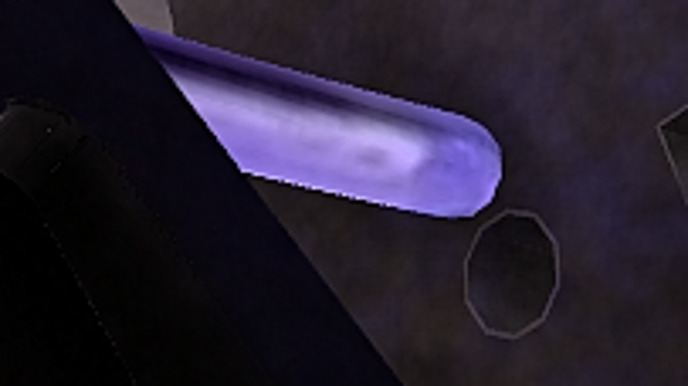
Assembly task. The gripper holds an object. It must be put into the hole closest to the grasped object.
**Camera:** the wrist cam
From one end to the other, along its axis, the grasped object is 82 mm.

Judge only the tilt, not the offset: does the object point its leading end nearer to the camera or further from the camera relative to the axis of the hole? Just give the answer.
nearer
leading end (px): [477, 174]
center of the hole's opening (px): [510, 273]
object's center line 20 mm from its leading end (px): [239, 105]
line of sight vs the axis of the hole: 43°
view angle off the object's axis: 48°
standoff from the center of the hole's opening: 6.1 mm
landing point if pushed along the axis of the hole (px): [538, 193]
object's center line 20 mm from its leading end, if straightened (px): [252, 105]
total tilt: 4°
